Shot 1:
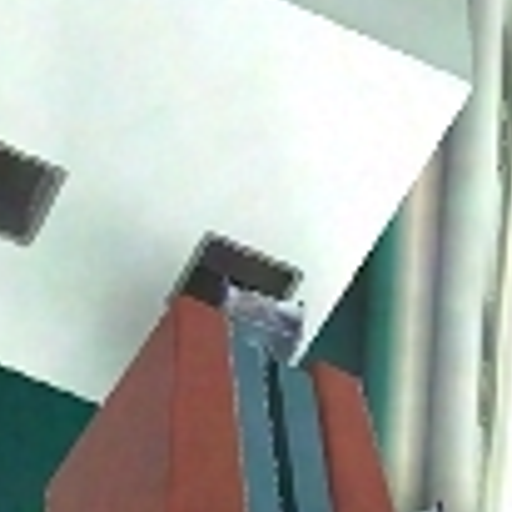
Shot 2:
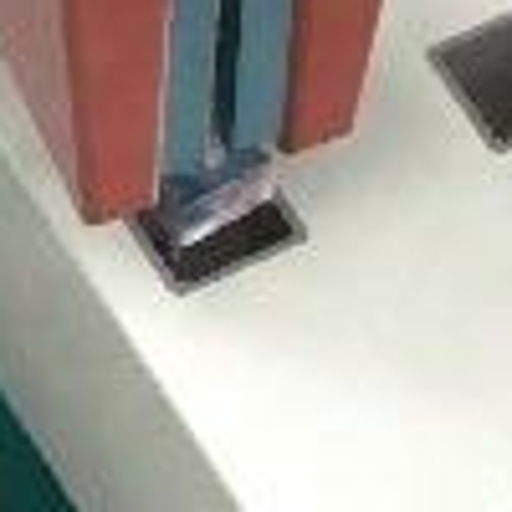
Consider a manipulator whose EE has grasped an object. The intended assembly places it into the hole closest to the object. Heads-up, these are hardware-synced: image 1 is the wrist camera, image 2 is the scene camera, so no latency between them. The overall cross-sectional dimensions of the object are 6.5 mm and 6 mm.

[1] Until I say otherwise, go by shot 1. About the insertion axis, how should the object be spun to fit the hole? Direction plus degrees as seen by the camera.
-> CW 5°
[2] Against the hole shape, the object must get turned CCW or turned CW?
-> CW
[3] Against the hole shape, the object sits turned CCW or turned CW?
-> CCW
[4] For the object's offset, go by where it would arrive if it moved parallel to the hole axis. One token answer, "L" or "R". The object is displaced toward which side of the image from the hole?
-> R
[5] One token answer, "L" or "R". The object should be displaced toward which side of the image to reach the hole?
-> L
